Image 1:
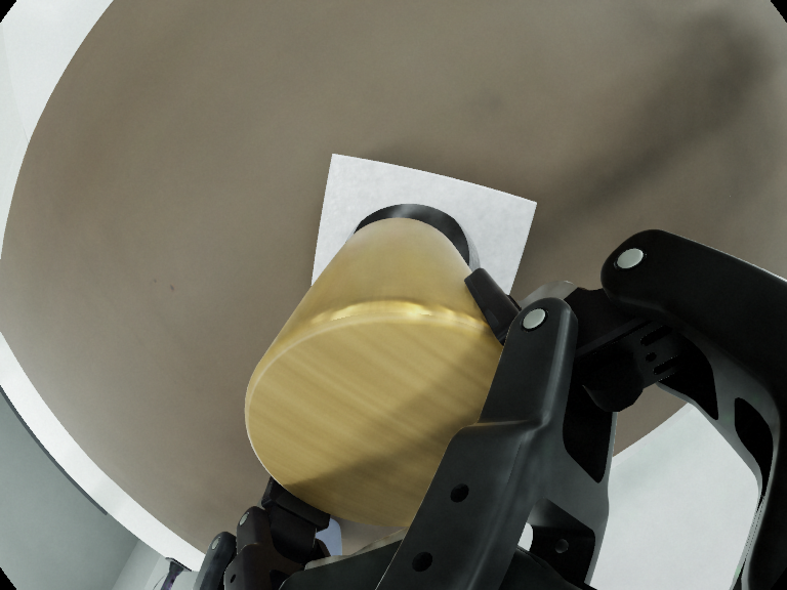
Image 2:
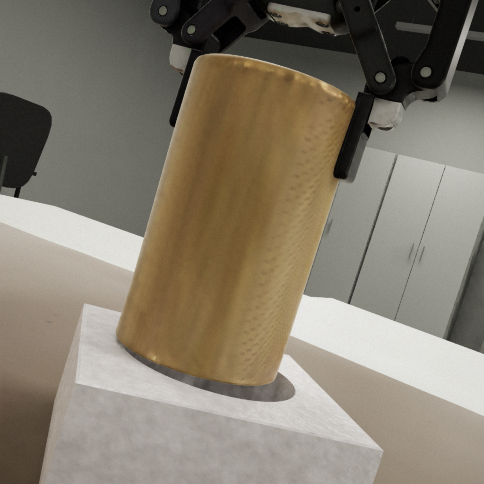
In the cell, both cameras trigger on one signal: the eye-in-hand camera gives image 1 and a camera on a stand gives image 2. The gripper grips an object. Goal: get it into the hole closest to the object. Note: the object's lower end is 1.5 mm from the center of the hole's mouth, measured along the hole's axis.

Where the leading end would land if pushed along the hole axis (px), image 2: (194,356)

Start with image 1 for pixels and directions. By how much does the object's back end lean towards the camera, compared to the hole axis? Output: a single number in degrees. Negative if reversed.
0
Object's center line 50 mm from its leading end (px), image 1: (398,318)
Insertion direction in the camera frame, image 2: [-0.30, 0.95, 0.05]
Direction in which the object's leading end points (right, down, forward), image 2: [-0.30, 0.95, 0.07]
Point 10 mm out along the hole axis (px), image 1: (410,279)
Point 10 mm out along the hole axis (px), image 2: (215,342)
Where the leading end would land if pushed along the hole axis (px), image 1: (399,282)
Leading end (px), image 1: (399,283)

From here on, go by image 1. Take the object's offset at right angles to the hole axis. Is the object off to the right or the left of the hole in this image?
The left

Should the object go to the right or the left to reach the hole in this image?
The right

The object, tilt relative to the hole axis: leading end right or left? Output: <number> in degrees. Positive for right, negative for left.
-1

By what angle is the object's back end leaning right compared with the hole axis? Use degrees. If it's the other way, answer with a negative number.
1

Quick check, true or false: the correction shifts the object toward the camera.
True

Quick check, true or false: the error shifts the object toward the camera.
False
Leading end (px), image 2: (195,353)
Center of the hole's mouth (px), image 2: (209,362)
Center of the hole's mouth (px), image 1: (409,274)

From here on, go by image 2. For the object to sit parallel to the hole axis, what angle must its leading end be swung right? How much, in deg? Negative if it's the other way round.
0

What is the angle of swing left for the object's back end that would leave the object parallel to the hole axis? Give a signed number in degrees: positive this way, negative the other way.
0
